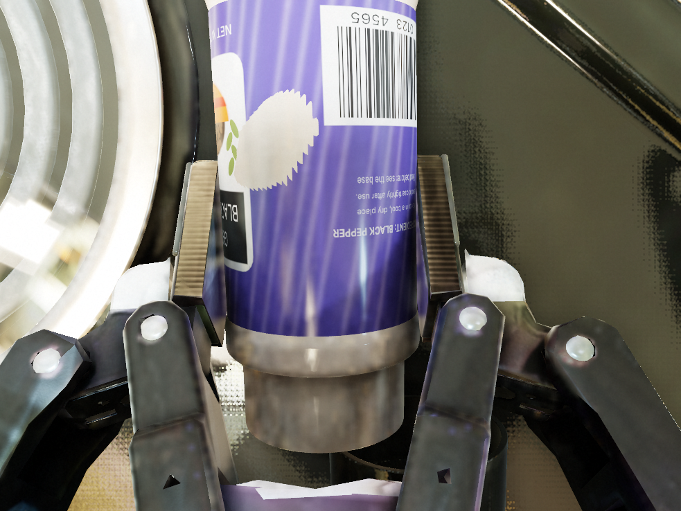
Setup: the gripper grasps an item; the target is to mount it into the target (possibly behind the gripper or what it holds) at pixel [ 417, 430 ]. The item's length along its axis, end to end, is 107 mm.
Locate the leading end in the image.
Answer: (325, 417)

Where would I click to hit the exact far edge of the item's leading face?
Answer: (329, 387)

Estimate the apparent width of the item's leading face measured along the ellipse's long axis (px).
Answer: 158

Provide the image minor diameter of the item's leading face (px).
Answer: 66

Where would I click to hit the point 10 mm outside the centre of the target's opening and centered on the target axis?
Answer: (416, 391)

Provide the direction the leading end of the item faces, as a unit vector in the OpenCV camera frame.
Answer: [0.02, 0.98, 0.18]

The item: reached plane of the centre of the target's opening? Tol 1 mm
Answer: No

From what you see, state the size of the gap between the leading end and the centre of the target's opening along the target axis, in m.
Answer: 0.0055

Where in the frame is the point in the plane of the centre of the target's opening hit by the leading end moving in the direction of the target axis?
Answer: (326, 438)

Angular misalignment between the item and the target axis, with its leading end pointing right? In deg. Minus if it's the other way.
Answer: -1

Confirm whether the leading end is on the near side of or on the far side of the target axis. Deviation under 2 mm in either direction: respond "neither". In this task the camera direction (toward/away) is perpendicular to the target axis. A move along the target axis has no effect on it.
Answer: Near side

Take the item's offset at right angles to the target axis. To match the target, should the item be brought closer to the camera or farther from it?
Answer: Farther
